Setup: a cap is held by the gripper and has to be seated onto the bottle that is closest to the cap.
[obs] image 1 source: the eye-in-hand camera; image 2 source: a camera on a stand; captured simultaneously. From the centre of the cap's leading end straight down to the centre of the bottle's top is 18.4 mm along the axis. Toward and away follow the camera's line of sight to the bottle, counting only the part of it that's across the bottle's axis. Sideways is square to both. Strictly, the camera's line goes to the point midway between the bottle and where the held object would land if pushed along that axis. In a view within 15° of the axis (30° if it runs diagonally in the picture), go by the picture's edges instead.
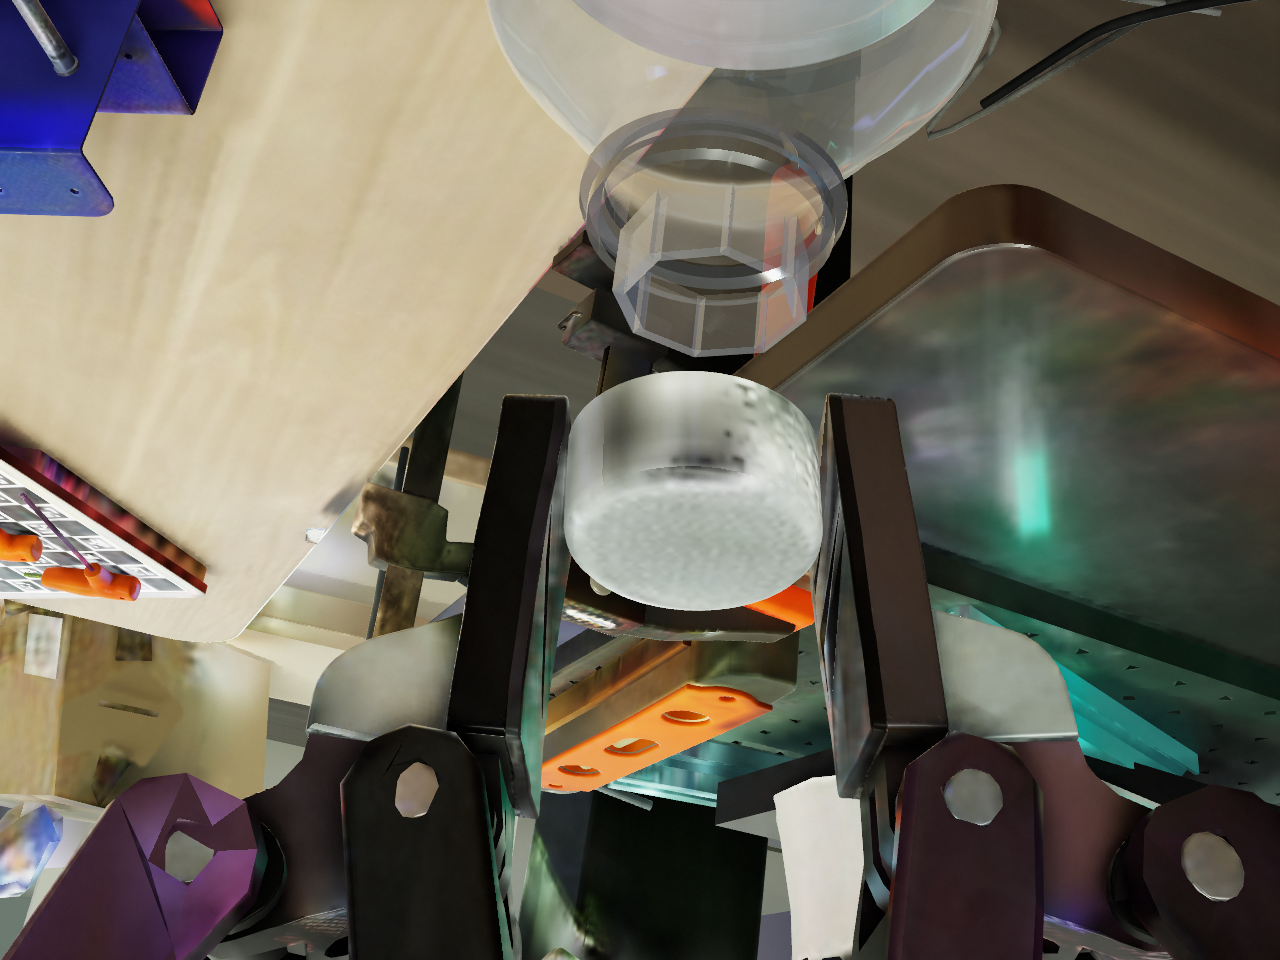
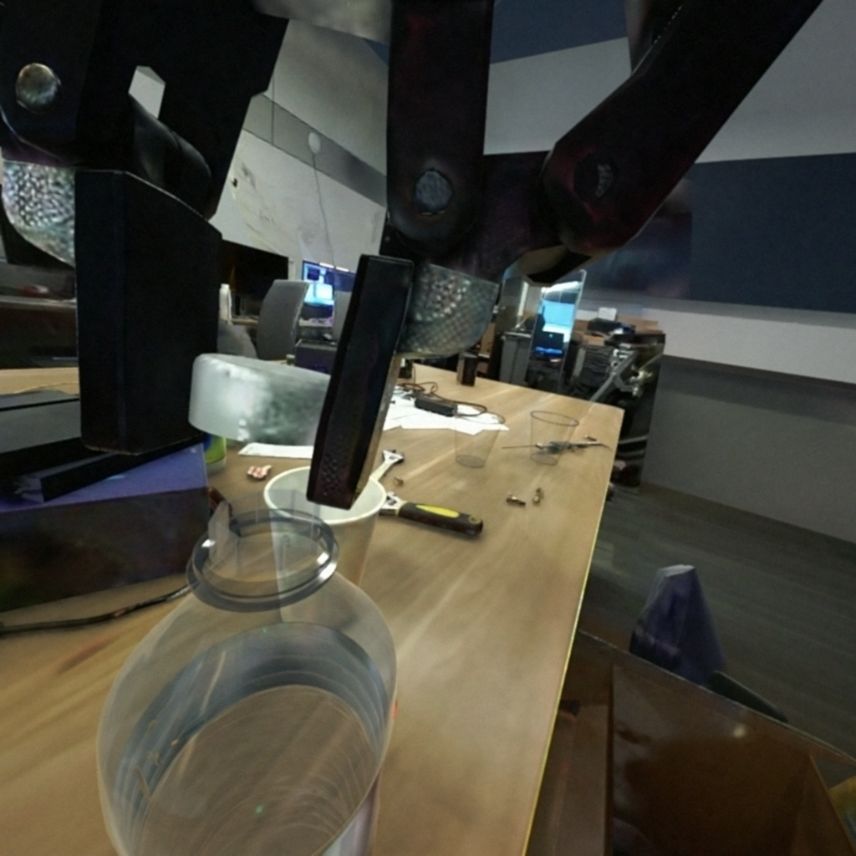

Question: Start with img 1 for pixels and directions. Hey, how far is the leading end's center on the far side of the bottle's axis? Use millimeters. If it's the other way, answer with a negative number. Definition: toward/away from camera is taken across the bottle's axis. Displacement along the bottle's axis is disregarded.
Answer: 0

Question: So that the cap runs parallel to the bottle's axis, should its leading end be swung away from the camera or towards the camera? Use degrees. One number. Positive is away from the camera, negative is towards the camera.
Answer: -8

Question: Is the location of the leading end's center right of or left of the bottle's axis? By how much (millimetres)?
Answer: 0 mm

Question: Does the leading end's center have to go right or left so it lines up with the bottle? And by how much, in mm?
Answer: 0 mm

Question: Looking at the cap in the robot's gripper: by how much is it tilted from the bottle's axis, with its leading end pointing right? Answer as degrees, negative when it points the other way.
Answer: -4

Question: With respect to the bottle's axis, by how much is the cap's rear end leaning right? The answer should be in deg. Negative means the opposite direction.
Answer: 4
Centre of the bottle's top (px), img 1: [709, 305]
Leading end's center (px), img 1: [692, 453]
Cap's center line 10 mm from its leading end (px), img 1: [691, 535]
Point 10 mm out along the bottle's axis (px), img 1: [702, 383]
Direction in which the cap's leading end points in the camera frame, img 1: [0.03, -0.82, 0.58]
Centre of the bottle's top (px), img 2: [269, 511]
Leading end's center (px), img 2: [269, 426]
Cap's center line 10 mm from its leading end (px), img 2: [276, 374]
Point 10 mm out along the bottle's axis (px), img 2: [270, 467]
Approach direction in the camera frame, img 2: [-0.14, 0.95, 0.29]
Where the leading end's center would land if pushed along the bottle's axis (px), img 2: [267, 512]
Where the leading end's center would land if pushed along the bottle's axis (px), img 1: [706, 305]
